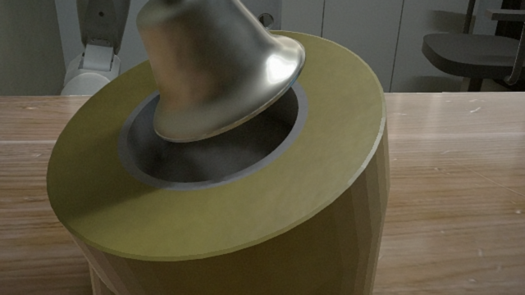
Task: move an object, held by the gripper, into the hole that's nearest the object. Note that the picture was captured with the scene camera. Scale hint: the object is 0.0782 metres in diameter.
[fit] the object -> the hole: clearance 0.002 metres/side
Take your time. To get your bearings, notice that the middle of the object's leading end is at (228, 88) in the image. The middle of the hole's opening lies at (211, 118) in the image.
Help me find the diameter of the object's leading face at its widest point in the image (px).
169 px

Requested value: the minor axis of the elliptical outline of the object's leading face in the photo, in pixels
69 px

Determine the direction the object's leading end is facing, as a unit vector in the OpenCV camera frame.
[0.42, 0.75, 0.51]

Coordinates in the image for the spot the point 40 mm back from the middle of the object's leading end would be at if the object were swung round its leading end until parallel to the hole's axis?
(205, 10)

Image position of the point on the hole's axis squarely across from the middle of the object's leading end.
(205, 101)

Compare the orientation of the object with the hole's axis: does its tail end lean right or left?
left

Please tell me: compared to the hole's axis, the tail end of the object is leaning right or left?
left

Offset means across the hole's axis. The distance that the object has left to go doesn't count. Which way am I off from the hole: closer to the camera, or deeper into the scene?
Deeper into the scene.

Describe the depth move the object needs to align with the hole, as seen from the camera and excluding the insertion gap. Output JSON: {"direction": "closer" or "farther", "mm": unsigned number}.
{"direction": "closer", "mm": 4.7}

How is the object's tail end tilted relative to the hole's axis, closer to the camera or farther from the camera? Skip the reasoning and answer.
farther

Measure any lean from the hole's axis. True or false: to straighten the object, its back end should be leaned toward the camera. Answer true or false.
true

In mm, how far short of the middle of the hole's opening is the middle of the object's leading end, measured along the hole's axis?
10.2 mm

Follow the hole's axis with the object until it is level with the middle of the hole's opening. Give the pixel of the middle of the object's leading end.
(233, 105)
